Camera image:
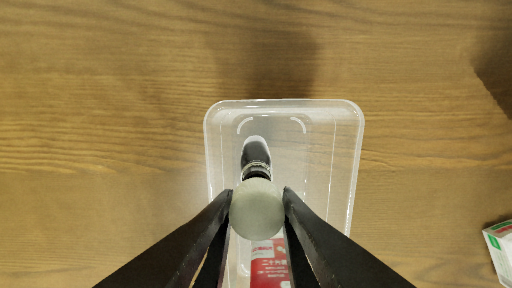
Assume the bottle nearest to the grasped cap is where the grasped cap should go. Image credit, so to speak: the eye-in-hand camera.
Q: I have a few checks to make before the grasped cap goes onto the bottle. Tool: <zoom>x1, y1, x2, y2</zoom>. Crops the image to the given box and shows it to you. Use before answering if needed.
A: <zoom>210, 130, 320, 240</zoom>
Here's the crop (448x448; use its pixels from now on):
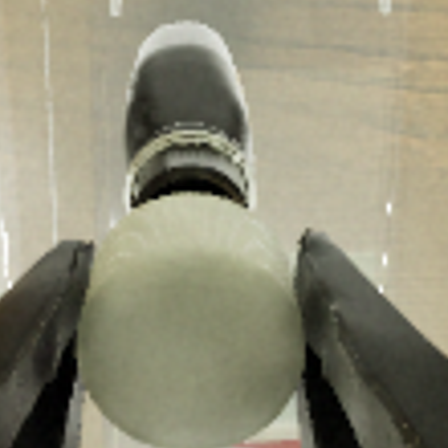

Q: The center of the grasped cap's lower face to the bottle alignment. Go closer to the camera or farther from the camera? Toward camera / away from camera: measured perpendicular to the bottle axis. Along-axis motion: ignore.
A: Farther

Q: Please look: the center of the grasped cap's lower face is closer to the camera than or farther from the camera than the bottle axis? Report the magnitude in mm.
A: Closer, 6.5 mm

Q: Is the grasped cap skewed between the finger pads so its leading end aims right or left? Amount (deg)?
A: 0°

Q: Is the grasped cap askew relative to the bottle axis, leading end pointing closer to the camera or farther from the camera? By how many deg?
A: Farther, 2°

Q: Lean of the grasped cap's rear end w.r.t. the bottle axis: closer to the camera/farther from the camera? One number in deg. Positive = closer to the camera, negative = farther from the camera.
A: 2

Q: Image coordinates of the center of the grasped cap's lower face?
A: [191, 287]

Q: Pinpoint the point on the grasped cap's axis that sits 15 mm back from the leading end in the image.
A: [190, 353]

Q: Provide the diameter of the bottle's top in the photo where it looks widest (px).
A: 121 px

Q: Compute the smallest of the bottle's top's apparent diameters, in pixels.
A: 111 px

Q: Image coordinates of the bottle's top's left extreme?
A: [130, 223]

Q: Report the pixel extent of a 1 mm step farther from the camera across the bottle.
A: 4.6

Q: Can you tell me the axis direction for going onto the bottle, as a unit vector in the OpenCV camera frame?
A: [0.00, -0.21, 0.98]

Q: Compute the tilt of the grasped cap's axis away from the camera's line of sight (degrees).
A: 31°

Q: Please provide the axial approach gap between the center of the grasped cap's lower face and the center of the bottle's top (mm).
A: 33.0 mm

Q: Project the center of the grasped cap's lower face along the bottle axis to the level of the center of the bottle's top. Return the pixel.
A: [189, 192]

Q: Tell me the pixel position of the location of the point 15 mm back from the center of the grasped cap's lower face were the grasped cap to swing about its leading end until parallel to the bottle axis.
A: [192, 356]
